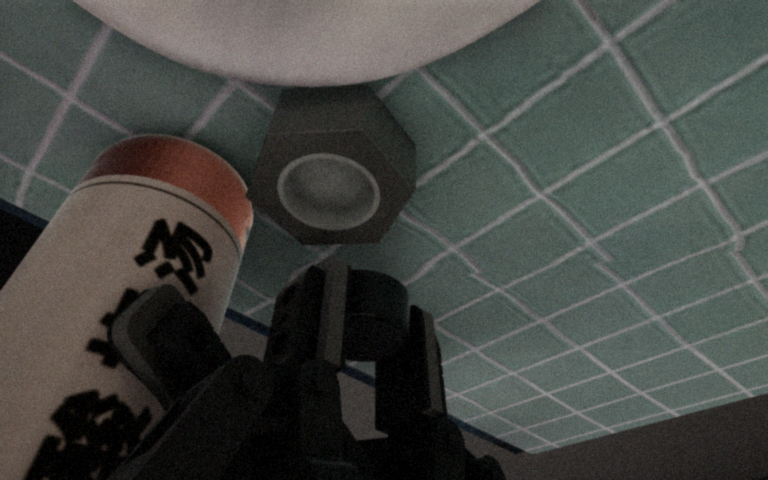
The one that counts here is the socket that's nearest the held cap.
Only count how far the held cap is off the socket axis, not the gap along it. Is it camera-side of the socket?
No.
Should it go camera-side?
Yes.
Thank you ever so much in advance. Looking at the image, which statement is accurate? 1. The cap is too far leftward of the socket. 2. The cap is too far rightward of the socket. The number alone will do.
2
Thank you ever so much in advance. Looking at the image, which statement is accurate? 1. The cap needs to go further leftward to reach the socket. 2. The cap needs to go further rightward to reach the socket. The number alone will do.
1
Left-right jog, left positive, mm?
16.3 mm
